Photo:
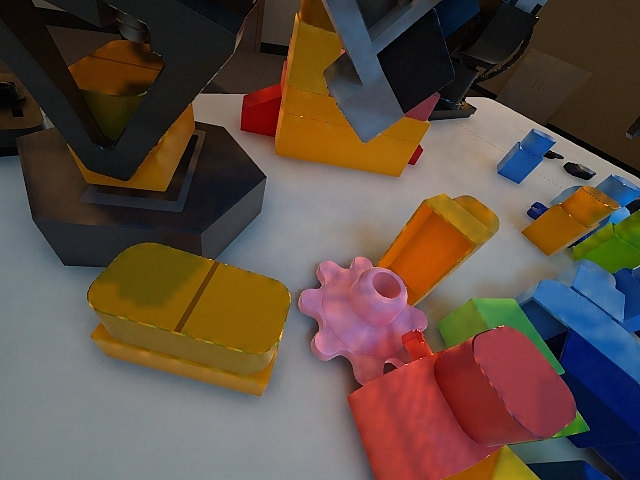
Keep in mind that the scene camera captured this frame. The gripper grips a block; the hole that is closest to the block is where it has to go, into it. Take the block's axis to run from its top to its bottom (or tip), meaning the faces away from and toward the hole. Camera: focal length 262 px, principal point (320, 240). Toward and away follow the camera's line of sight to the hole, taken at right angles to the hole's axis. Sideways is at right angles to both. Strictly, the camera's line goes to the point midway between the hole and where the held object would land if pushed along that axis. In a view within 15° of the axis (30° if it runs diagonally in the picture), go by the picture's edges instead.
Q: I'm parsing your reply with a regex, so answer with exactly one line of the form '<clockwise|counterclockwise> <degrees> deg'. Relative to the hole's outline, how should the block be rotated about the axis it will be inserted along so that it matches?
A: counterclockwise 3 deg

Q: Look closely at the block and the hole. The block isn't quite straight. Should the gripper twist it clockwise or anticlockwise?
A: anticlockwise

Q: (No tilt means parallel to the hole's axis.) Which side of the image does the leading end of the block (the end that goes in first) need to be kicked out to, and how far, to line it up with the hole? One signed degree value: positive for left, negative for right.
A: 3°

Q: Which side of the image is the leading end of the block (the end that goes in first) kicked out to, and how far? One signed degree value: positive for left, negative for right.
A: -3°

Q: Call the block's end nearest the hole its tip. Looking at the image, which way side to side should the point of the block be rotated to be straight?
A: Left

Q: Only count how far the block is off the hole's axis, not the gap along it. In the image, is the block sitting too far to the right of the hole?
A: No

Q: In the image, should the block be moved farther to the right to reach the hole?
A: Yes

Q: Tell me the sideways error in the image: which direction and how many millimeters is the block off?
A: Left, 2.0 mm
